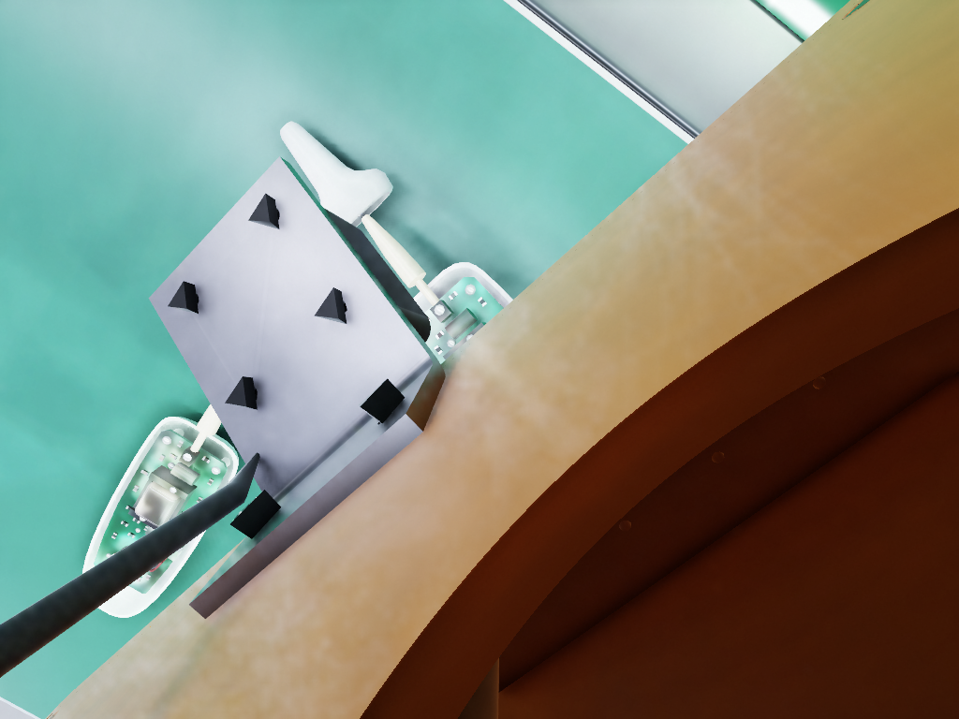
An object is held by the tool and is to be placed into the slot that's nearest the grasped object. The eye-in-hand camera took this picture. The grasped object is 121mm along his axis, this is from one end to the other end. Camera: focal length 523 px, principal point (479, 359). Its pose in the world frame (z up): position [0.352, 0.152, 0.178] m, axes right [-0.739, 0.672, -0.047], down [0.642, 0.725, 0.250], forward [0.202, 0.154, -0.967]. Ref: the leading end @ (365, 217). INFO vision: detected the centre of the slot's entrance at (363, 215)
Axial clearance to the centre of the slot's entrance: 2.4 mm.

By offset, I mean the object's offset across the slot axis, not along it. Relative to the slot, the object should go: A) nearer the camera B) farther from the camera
B
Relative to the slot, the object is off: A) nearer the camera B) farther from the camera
A
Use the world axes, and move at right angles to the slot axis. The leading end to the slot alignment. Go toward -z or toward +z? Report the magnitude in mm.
9.8 mm -z
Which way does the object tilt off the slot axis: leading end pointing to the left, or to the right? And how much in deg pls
1° right
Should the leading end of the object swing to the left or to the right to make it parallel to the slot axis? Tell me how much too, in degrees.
1° left
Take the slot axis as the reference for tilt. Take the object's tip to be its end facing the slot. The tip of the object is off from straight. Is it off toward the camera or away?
away
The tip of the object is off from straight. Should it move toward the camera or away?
toward
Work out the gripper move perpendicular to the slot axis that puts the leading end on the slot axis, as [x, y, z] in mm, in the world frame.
[1.7, 0.0, -9.8]
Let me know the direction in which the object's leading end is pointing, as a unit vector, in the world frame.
[-0.01, -0.97, -0.23]
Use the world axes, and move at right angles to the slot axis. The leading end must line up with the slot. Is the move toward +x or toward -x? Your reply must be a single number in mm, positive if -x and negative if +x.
-1.7
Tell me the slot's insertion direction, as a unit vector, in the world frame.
[-0.03, -1.00, 0.00]
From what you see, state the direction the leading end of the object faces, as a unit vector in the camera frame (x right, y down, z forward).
[-0.64, -0.77, 0.07]
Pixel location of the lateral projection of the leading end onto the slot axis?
(369, 221)
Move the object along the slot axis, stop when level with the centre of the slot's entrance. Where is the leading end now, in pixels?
(359, 211)
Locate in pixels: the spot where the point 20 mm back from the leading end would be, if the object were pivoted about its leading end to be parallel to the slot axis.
(410, 269)
